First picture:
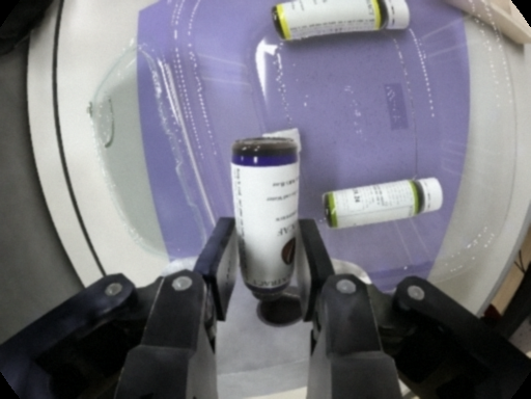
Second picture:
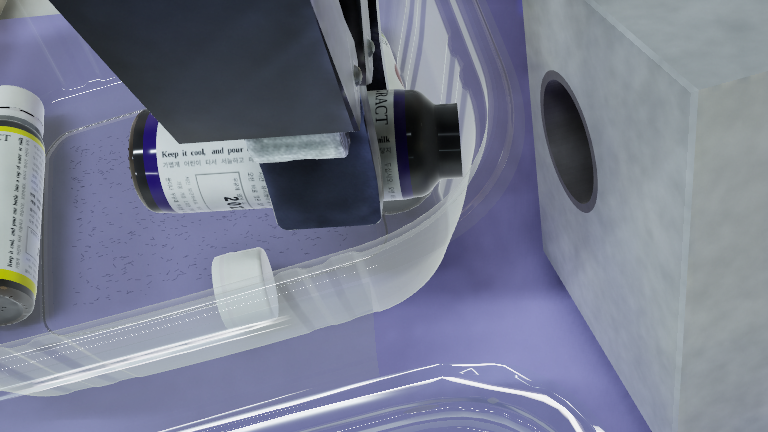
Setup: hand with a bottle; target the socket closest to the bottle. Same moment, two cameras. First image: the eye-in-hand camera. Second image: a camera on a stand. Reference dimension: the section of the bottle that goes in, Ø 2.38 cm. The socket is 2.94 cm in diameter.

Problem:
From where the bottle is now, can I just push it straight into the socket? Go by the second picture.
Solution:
No. Tilt the bottle's rear end 12° down in the image and 8° closer to the camera, pivoting on its leading end. Move the bottle 7 mm down in the image and 10 mm farther from the camera. Then push it straight in.
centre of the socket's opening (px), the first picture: [283, 304]
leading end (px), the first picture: [267, 289]
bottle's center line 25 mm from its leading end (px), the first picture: [266, 248]
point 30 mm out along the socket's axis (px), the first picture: [271, 267]
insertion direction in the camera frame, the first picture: [0.26, 0.91, 0.32]
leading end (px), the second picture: [460, 140]
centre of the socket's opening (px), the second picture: [567, 142]
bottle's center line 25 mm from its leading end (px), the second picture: [345, 148]
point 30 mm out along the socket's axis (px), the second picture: [441, 177]
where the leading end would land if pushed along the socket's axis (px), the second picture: [572, 109]
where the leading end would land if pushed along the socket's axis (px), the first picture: [279, 320]
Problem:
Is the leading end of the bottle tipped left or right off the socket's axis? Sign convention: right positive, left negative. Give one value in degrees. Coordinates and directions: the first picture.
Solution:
-13
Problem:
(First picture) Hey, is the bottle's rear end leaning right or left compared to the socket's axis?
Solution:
right
